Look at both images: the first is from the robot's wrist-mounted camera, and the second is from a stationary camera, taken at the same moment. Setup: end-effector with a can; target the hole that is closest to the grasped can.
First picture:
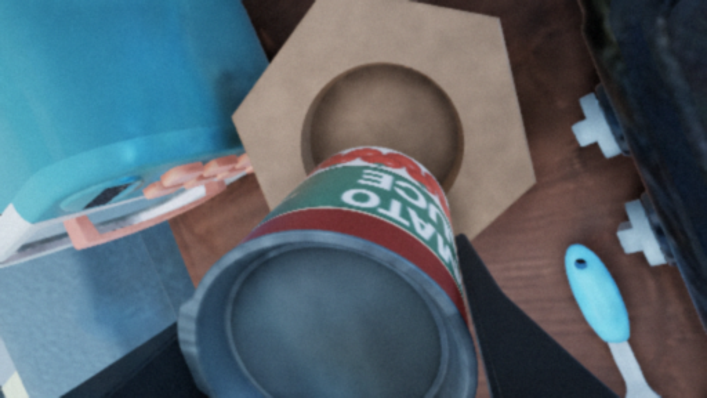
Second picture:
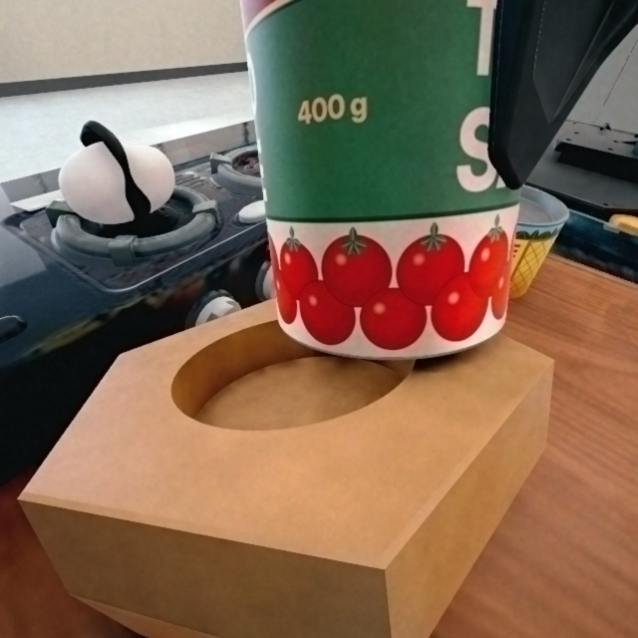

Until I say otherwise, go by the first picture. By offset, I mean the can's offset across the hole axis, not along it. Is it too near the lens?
No
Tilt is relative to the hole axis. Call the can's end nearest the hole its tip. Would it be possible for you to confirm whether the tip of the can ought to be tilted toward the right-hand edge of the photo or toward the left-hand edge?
It ought to be tilted toward the left-hand edge.
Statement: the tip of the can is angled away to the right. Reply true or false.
true
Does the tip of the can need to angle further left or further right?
Further left
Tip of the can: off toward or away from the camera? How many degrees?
Toward, 3°
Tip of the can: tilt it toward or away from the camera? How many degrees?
Away, 3°
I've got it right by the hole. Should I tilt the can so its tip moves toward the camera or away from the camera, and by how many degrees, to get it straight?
Tip away from the camera, 3°
